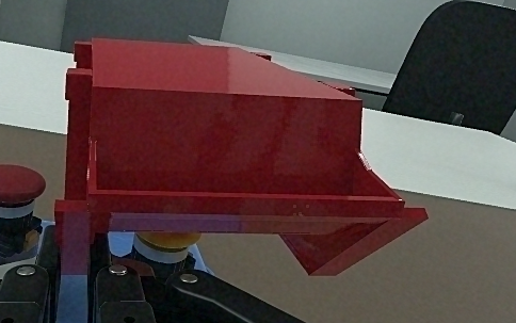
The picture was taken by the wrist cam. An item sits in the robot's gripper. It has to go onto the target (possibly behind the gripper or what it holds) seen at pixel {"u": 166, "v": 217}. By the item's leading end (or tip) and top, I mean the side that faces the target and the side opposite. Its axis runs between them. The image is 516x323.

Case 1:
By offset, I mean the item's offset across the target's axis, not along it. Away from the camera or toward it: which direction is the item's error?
Away from the camera.
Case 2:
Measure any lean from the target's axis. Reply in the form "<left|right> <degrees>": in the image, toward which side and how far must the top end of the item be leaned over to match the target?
right 7
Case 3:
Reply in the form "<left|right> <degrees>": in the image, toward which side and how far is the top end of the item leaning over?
left 7
